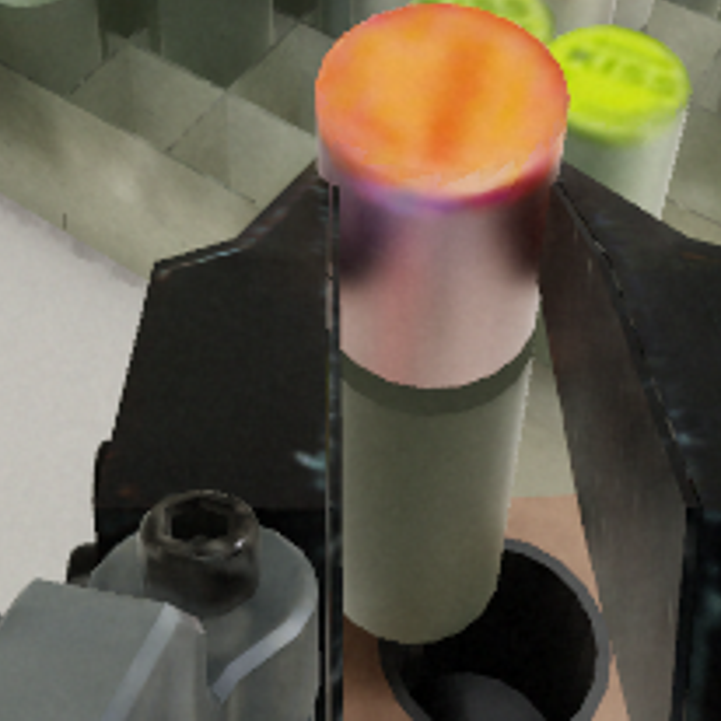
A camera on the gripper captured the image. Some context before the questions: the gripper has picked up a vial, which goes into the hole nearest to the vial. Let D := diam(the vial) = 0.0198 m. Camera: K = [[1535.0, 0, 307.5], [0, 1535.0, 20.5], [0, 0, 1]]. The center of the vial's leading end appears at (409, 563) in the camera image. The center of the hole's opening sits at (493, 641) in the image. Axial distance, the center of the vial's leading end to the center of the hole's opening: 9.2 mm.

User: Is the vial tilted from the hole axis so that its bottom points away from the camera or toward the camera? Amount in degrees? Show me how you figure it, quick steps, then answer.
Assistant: If it were straight, the vial would be seen about 29° from end-on
It's seen about 27° from end-on
Its back end leans 29 - 27 = 2° toward the camera, so its bottom points away from the camera
Answer: away, 2°
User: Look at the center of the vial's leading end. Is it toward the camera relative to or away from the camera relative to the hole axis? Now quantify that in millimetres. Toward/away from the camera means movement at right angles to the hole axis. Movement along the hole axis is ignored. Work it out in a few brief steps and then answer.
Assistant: Bottom at (409, 563), hole at (493, 641)
Gap along the axis ≈ 9.2 mm
Pushed straight in, it lands at (404, 603)
Its miss has a component of 18.5 px away from the camera
Scale that way ≈ 8.26 px/mm
Offset = 18.5 / 8.26 = 2.2 mm
Answer: away, 2.2 mm
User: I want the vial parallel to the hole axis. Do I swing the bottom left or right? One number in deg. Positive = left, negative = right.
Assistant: +1
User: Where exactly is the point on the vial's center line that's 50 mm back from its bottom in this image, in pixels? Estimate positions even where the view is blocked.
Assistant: (428, 298)
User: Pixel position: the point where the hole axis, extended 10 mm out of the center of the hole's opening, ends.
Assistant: (502, 598)
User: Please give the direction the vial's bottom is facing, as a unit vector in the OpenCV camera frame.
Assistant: [0.01, 0.72, 0.69]
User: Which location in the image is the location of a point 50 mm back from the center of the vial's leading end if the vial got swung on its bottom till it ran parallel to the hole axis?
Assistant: (441, 284)
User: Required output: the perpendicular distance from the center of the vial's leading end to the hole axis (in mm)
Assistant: 10.9 mm
